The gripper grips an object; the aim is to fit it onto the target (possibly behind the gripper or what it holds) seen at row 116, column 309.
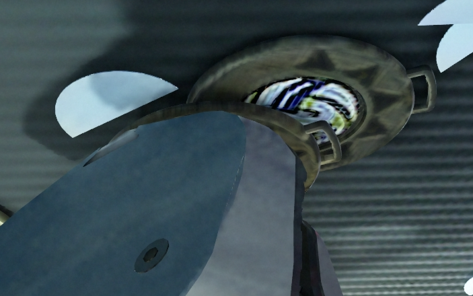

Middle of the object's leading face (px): [219, 163]
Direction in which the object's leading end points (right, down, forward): [-0.06, -0.81, 0.59]
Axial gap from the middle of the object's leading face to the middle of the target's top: 3.2 mm
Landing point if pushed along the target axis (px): [219, 148]
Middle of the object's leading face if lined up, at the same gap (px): [311, 132]
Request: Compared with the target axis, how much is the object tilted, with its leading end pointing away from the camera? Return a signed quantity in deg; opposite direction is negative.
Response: +1
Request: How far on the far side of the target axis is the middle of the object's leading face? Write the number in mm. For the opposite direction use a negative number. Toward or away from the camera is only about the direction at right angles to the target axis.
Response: +7.5
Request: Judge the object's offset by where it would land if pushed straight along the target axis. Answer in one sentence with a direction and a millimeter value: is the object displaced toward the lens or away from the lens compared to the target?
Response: It is displaced 7.5 mm away from the lens.
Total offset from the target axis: 17.5 mm
